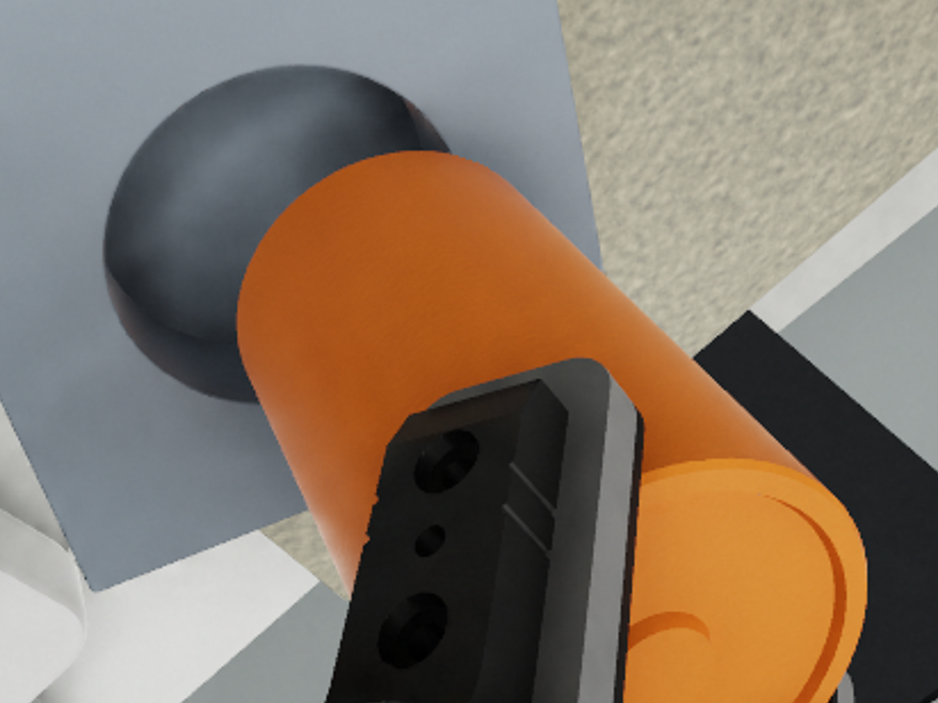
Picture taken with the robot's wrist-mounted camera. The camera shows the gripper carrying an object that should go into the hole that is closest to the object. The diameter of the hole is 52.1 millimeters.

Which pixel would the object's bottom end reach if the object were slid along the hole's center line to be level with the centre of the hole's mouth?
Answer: x=391, y=295

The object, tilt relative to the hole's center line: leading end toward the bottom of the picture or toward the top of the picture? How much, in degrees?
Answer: Up, 0.4°

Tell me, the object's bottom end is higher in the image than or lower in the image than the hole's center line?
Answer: Lower

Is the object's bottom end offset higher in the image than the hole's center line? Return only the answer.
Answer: No

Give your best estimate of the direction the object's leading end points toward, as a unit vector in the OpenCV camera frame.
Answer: [-0.33, -0.45, 0.83]

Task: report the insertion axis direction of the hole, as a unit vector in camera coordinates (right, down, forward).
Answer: [-0.31, -0.44, 0.84]

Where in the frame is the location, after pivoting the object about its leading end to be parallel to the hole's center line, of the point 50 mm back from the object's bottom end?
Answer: x=525, y=493

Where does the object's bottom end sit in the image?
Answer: x=396, y=303

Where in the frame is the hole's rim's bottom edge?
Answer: x=299, y=402

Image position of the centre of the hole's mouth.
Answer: x=291, y=245

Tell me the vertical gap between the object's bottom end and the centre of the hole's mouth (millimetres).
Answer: 3 mm

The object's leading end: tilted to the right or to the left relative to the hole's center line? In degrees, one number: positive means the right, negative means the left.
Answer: -1.1

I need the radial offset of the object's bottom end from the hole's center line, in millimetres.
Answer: 18 mm
